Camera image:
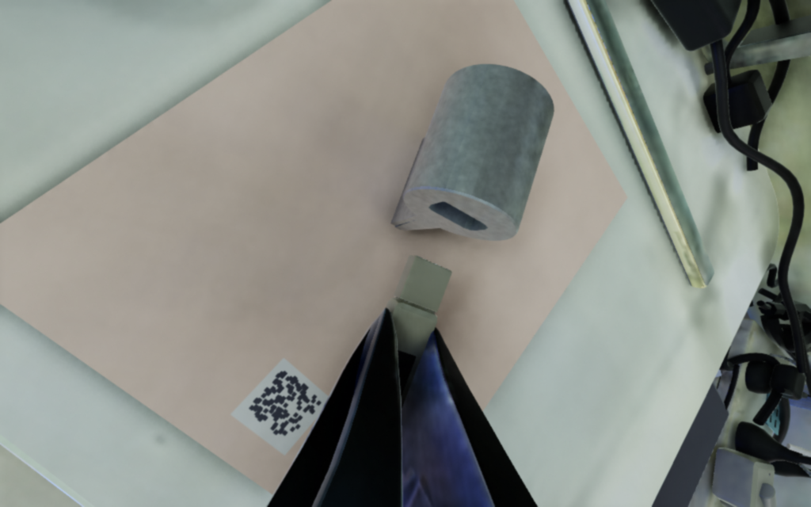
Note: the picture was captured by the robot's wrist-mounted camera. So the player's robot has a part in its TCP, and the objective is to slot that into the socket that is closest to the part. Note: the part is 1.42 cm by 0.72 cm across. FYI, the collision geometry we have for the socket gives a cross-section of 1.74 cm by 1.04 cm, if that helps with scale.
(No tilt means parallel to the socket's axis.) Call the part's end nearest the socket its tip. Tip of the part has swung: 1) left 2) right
2
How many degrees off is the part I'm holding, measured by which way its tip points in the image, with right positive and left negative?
2°
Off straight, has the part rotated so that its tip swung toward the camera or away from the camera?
Toward the camera
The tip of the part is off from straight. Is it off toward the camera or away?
toward
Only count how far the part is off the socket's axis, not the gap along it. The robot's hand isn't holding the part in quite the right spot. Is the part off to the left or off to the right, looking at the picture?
It's off to the left.
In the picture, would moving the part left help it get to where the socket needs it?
No
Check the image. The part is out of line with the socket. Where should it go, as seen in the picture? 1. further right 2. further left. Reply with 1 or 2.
1
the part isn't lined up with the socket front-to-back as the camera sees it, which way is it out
forward, toward the camera
